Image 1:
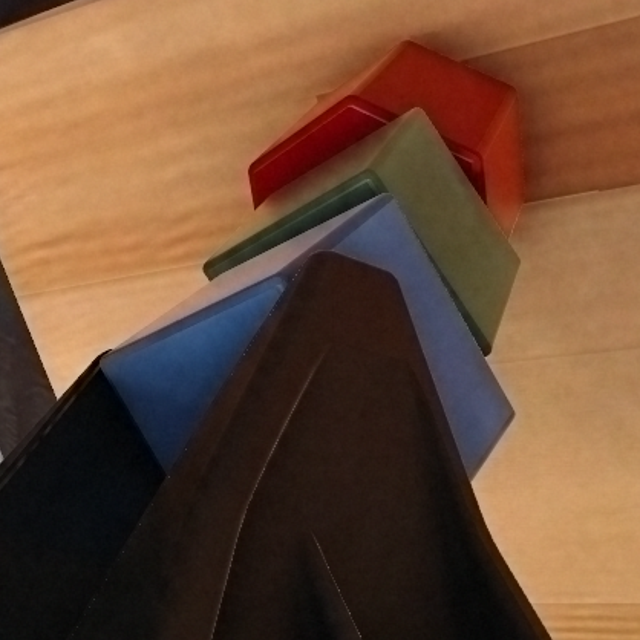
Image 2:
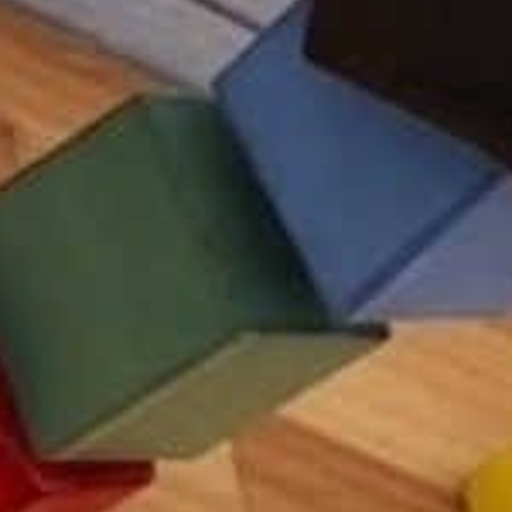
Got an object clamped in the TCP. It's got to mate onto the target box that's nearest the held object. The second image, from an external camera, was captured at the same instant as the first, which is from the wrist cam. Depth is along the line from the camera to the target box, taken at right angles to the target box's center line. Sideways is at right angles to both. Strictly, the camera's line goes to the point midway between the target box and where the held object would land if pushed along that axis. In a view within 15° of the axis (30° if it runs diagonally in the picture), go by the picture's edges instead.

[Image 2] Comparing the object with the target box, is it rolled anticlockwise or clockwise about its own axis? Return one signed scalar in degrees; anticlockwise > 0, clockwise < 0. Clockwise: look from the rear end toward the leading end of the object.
-2

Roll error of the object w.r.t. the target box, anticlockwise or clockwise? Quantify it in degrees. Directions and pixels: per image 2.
2° clockwise

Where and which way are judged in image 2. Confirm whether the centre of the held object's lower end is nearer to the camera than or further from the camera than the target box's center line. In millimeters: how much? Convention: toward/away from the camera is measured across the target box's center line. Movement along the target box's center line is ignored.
3.1 mm further

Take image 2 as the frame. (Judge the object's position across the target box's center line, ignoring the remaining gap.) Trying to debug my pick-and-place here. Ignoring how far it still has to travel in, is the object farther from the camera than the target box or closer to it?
Farther

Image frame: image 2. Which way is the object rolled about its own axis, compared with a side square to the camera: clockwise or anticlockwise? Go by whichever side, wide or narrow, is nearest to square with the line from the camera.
Clockwise

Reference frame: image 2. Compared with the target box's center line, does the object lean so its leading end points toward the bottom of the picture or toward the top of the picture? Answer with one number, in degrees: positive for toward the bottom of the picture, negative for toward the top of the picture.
+8

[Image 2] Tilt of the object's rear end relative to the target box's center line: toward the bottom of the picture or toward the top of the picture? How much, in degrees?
8° up

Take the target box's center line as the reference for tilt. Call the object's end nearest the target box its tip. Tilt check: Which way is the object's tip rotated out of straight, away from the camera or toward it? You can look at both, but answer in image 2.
The tip is rotated 4° away from the camera.

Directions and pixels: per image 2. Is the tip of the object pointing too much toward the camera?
No
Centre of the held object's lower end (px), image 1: (360, 340)
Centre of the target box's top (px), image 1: (338, 310)
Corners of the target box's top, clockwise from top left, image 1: (195, 268), (369, 167), (495, 356), (312, 435)
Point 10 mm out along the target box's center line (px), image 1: (316, 345)
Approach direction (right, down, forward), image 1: [0.40, -0.40, 0.83]
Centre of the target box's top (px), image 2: (271, 213)
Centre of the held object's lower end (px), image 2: (356, 203)
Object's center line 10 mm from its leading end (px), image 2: (417, 147)
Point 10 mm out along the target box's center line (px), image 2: (343, 167)
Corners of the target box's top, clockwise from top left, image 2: (139, 84), (297, 100), (400, 338), (244, 333)
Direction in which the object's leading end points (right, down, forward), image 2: [-0.60, 0.58, 0.55]
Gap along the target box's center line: 7.5 mm
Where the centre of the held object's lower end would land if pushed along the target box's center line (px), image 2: (303, 236)
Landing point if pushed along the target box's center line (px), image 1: (375, 314)

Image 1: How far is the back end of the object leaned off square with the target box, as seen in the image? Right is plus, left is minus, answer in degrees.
-9°

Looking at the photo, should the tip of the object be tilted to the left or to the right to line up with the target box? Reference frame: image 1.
To the left.
